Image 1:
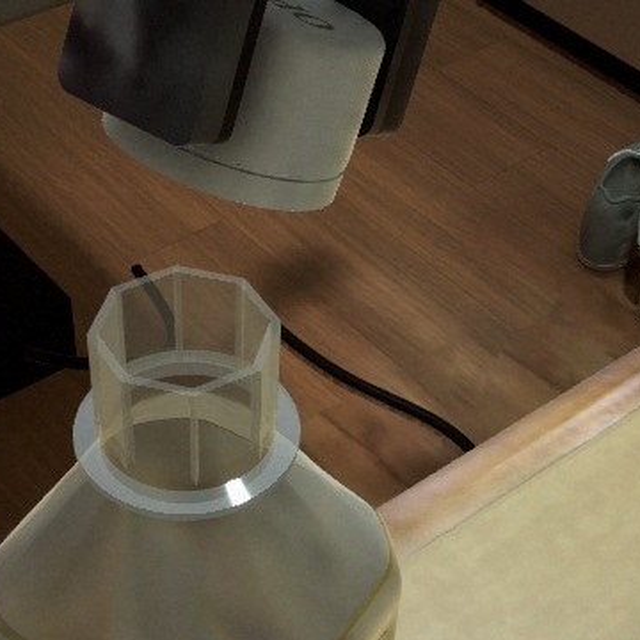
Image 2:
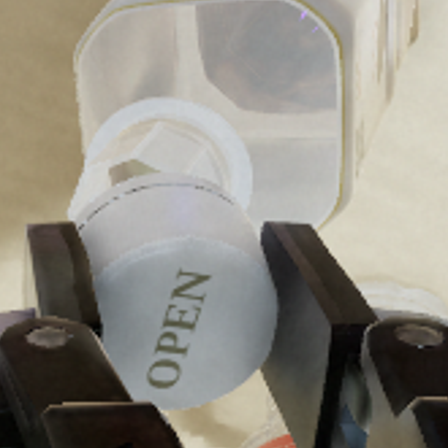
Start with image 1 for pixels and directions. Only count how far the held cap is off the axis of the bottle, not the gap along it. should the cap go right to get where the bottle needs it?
no
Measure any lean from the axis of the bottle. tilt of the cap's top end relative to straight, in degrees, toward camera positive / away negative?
-16°
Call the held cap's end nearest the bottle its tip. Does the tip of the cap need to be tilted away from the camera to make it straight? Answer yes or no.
yes
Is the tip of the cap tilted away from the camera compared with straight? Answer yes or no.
no
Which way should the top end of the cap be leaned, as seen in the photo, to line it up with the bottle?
Left
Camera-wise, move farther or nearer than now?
Nearer
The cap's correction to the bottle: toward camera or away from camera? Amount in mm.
Toward camera, 9.0 mm.
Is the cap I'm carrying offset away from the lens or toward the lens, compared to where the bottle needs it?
It's offset away from the lens.
